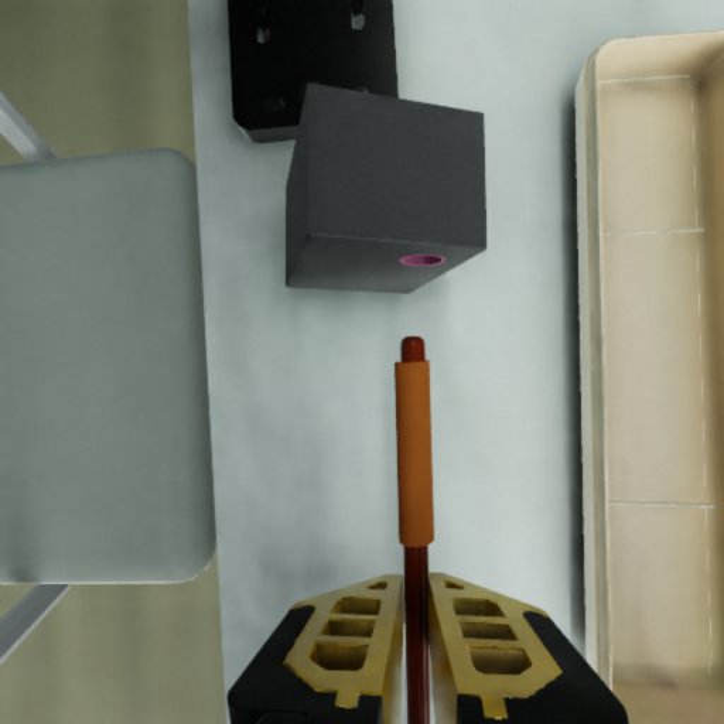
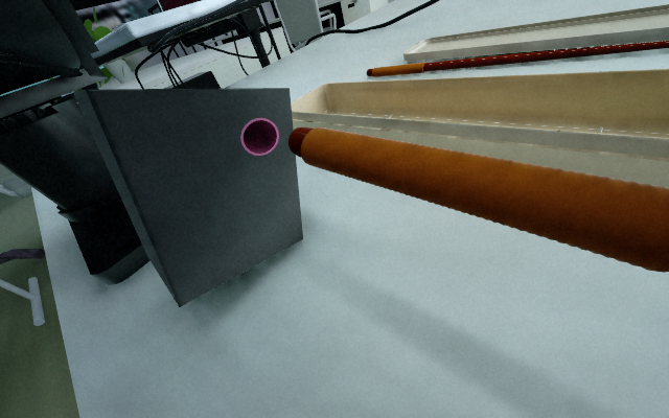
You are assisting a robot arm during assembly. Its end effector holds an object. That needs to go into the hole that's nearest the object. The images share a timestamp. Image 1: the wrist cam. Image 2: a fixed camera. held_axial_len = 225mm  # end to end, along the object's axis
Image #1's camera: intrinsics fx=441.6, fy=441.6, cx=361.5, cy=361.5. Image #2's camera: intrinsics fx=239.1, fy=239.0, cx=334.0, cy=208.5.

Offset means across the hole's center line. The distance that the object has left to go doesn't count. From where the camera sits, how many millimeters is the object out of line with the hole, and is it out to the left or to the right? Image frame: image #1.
3.2 mm, to the left
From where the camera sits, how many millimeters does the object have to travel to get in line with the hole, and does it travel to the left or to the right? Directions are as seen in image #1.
3.2 mm, to the right
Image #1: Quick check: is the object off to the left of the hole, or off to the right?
It's off to the left.
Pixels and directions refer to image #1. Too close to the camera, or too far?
Too close.
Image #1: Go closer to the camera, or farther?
Farther.
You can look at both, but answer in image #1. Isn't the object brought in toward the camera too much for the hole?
Yes
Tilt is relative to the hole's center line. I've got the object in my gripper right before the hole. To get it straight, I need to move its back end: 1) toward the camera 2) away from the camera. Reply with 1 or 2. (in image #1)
1
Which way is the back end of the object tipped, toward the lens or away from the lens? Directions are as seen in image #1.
Away from the lens
